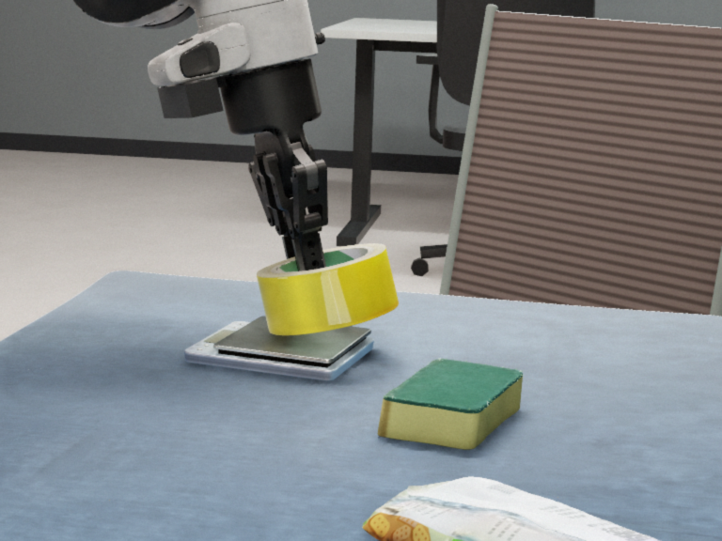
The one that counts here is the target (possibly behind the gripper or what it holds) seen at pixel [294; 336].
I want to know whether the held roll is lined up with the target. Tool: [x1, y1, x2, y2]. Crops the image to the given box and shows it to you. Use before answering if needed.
[170, 70, 610, 510]
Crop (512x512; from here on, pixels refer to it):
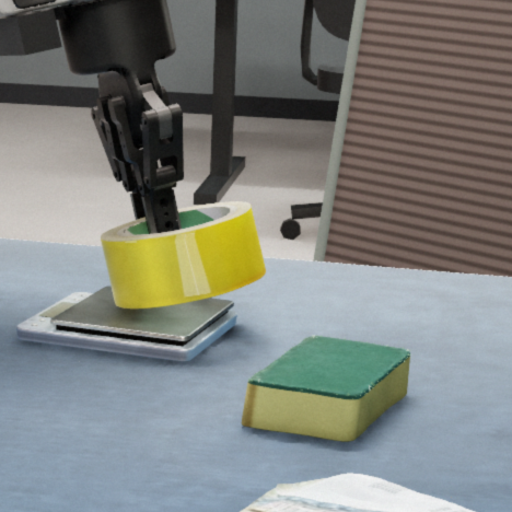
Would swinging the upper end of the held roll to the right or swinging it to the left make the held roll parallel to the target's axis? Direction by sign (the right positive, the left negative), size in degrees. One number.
+13.4
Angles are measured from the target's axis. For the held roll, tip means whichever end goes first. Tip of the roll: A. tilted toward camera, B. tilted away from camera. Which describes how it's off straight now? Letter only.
A
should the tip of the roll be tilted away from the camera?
yes
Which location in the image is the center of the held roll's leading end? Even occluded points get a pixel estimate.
(191, 286)
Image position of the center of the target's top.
(144, 309)
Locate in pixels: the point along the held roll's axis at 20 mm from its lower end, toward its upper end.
(185, 258)
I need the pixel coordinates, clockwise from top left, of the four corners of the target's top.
(47, 319), (106, 284), (236, 300), (187, 337)
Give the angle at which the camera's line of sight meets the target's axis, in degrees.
74.5°
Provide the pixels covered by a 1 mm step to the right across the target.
1.5
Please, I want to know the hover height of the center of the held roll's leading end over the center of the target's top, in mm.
17 mm
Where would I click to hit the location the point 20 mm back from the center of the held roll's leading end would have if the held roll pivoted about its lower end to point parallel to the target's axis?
(192, 257)
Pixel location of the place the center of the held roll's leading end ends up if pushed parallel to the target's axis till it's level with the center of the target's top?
(190, 311)
